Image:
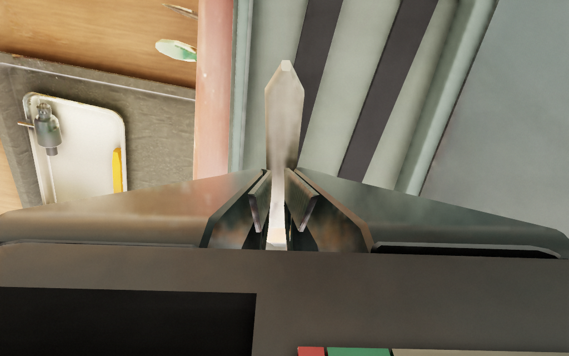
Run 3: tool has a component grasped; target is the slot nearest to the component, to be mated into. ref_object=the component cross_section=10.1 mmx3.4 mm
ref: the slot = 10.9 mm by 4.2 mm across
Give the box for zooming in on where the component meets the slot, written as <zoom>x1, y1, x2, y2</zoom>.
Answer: <zoom>220, 180, 320, 280</zoom>
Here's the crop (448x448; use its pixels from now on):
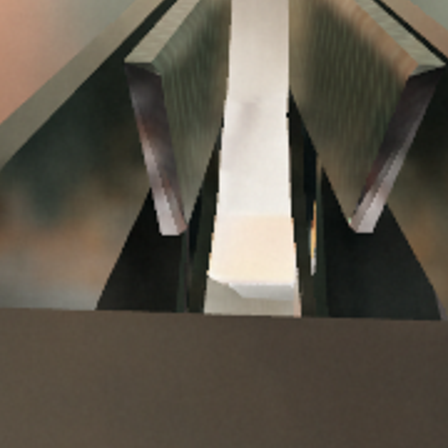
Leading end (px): [256, 266]
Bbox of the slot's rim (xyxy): [230, 254, 344, 302]
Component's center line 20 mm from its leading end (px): [261, 166]
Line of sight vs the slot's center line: 17.1 degrees
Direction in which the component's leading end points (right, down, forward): [-0.04, 0.55, 0.83]
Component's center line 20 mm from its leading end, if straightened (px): [259, 190]
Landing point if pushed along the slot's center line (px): [255, 281]

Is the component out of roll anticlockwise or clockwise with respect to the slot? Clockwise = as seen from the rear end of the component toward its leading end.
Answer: Anticlockwise

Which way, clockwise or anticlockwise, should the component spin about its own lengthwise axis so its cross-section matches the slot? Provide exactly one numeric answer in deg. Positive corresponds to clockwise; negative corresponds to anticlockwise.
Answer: 4.1

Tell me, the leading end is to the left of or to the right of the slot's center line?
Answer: Left

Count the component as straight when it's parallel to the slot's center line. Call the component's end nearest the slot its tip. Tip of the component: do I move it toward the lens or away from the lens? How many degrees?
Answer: Away from the lens, 6.2°

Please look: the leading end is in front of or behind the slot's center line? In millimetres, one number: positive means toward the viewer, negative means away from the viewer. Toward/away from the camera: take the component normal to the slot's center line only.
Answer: 1

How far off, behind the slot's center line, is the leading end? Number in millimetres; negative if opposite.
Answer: -1
